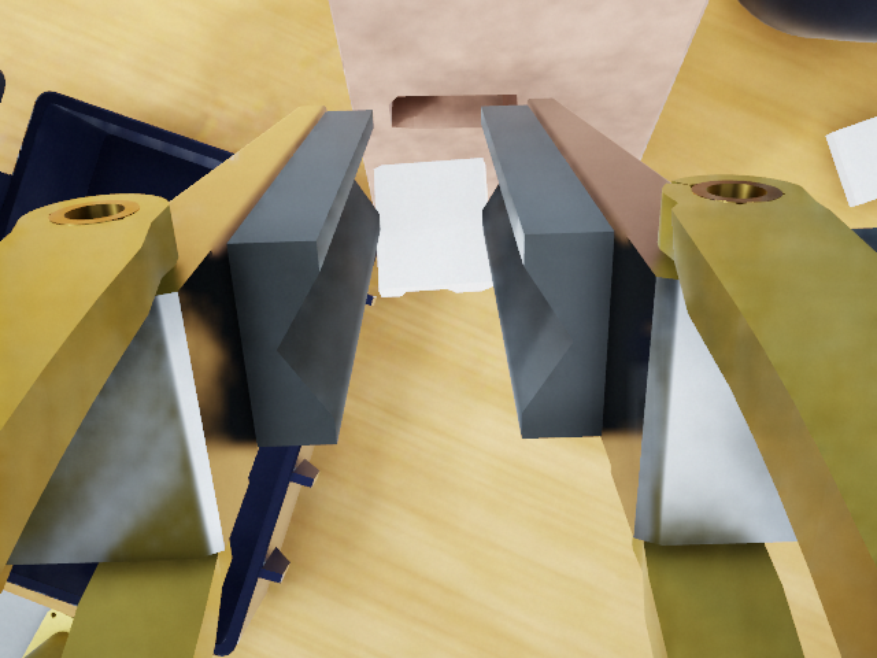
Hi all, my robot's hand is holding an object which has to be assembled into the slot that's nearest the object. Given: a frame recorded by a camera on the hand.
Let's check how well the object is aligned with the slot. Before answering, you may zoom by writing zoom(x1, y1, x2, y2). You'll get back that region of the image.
zoom(220, 0, 580, 360)
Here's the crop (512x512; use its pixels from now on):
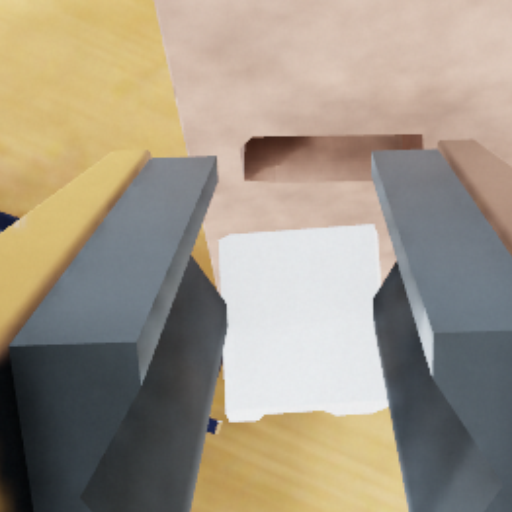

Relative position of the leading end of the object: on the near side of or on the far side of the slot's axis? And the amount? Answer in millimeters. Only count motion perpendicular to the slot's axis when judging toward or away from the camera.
Near side, 5.6 mm

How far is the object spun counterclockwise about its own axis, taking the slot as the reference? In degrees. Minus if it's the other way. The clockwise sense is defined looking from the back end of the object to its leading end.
1.7

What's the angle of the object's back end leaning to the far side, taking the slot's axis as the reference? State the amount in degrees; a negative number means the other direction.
6.8

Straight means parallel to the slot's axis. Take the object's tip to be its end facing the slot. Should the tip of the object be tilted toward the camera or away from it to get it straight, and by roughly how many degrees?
Away from the camera, 6.8°

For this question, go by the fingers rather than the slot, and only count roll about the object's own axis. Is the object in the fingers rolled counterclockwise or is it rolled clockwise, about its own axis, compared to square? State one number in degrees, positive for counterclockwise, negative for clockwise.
2.0

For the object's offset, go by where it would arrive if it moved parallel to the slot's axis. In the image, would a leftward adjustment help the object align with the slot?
No

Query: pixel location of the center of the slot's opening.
[332, 159]

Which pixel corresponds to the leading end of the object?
[298, 239]

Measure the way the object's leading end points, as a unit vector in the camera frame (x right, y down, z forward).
[-0.06, -0.98, 0.20]

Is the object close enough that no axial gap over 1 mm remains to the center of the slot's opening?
No

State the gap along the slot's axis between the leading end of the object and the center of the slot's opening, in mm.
15.2 mm

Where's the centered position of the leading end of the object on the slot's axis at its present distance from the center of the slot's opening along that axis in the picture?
[333, 261]

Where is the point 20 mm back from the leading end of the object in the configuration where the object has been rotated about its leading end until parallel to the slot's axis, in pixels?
[298, 389]

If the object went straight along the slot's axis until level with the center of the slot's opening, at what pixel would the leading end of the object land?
[298, 134]
